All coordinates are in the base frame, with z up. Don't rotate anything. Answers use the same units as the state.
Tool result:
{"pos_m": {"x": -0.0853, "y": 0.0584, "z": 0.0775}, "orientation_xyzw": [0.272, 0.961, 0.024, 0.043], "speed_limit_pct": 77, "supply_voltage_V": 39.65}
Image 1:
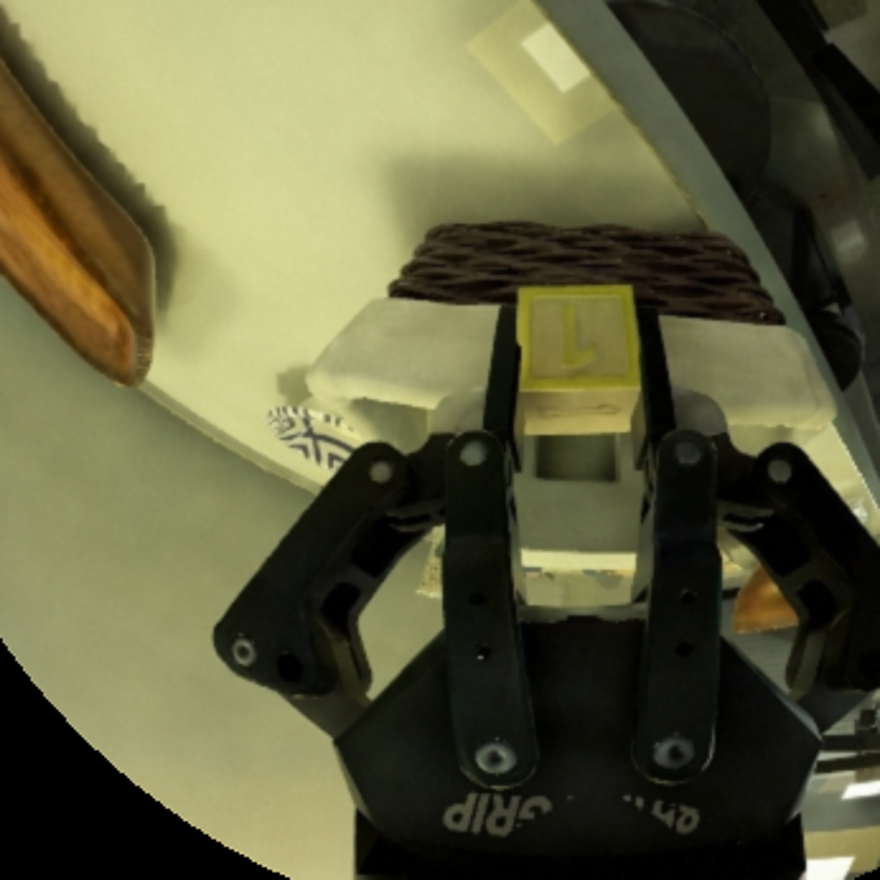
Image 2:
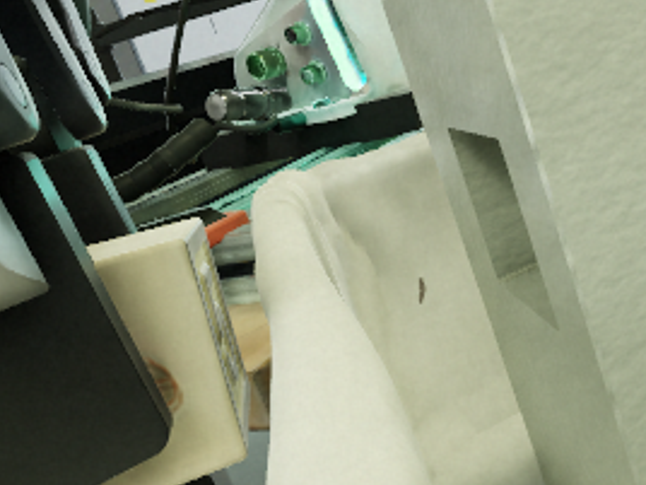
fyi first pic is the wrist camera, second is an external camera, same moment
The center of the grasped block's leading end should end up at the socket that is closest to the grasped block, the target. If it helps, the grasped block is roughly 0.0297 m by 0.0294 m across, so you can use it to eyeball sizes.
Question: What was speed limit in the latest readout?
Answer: 77%
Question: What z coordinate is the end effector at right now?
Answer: 0.0775
